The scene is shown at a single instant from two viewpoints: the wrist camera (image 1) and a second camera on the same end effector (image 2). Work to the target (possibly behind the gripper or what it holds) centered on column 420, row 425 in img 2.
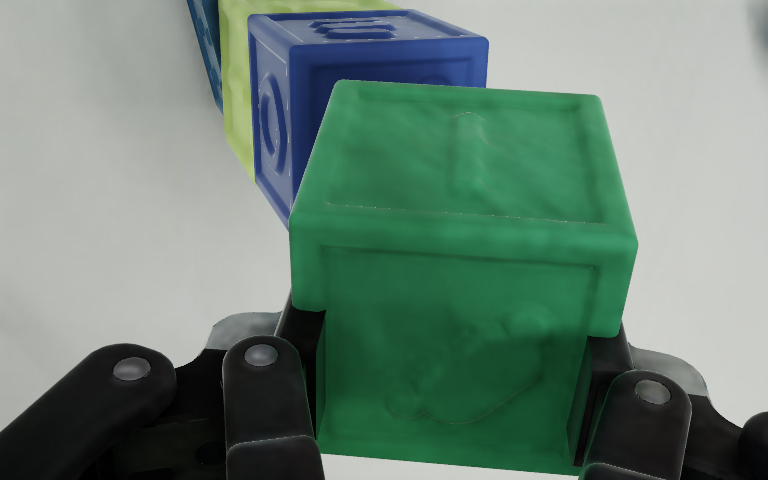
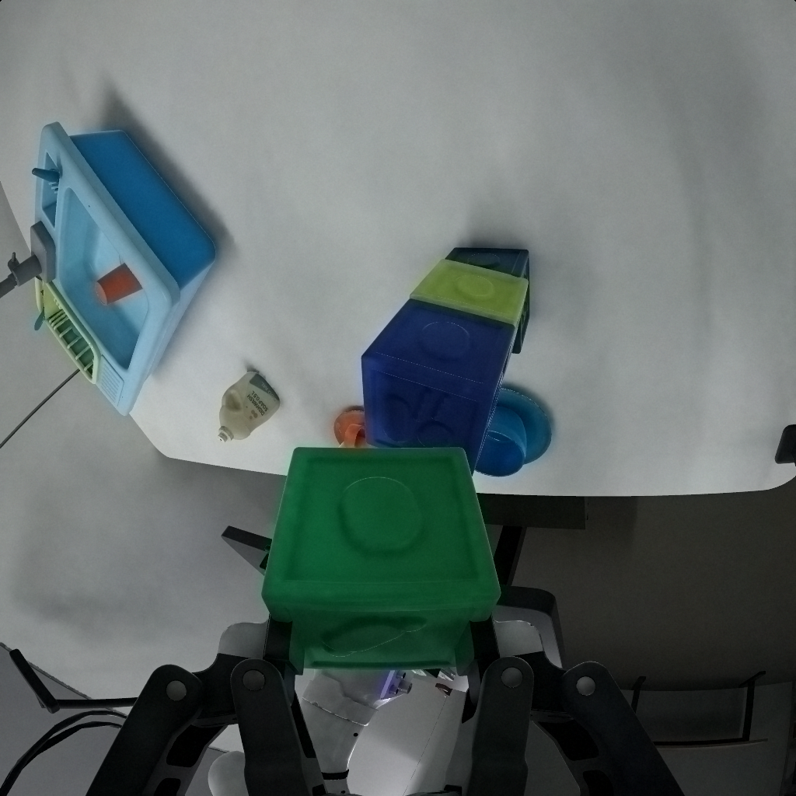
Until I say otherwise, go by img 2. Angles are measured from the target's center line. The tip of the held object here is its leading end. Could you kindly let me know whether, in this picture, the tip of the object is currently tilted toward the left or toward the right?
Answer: The tip is tilted toward the left.
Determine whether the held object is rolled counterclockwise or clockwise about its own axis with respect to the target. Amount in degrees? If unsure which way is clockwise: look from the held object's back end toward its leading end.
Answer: 1° counterclockwise
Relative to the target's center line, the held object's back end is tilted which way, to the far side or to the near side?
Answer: Near side
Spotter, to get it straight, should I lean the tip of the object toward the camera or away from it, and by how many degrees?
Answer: Toward the camera, 18°
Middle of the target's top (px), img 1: (392, 143)
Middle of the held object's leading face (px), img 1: (457, 196)
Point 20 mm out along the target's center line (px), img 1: (421, 167)
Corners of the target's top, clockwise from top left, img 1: (290, 46), (492, 37), (478, 225), (294, 247)
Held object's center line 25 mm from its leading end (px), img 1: (454, 262)
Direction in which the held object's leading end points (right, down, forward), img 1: [0.09, -0.56, 0.82]
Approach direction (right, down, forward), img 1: [-0.34, -0.38, 0.86]
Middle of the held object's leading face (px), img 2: (378, 502)
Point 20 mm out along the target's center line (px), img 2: (401, 459)
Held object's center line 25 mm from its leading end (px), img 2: (379, 561)
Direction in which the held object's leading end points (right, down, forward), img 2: [-0.04, -0.54, 0.84]
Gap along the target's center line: 41 mm
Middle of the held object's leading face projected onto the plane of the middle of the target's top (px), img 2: (419, 425)
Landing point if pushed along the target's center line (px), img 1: (393, 143)
